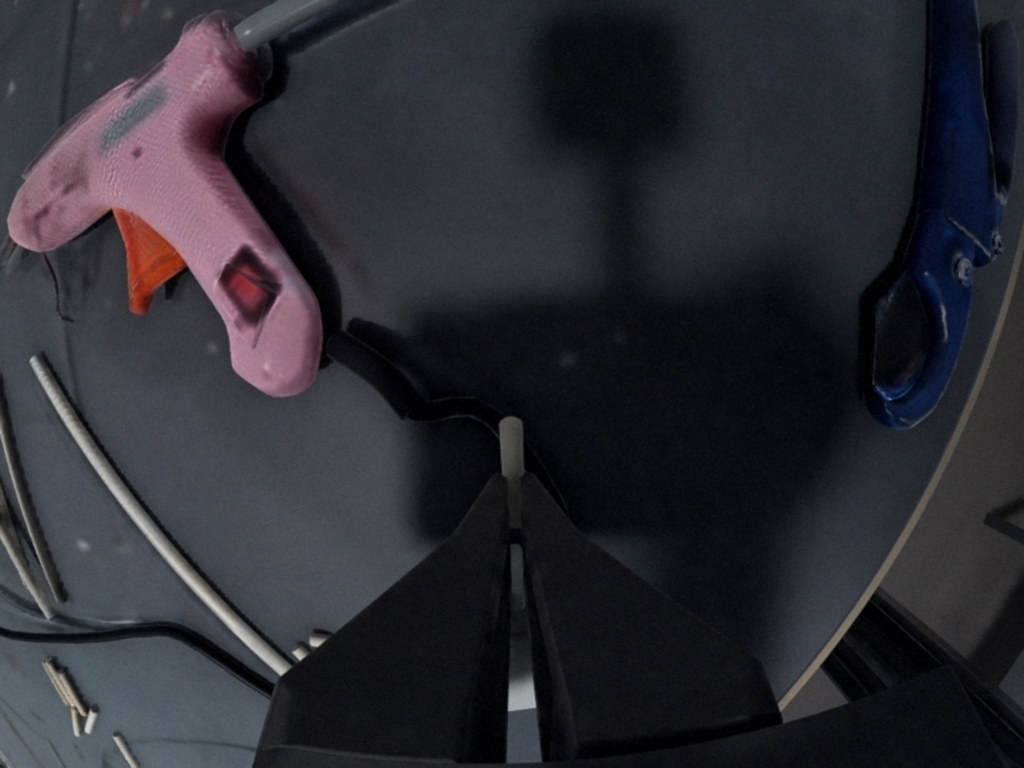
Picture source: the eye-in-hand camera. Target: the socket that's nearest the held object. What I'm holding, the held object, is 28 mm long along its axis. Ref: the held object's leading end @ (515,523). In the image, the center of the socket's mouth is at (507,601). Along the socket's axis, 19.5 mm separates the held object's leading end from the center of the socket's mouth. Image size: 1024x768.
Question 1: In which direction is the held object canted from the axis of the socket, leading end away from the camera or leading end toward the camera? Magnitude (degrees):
Away, 19.6 degrees

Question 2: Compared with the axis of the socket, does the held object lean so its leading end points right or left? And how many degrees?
Right, 6.4 degrees

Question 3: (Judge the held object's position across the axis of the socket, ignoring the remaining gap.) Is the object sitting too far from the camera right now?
Yes
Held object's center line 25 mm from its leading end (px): (511,433)
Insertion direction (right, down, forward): [-0.10, 0.98, 0.15]
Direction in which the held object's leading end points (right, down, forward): [0.04, 0.88, 0.47]
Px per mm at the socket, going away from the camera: 2.2
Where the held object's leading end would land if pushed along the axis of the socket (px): (507,593)
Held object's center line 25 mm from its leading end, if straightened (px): (526,418)
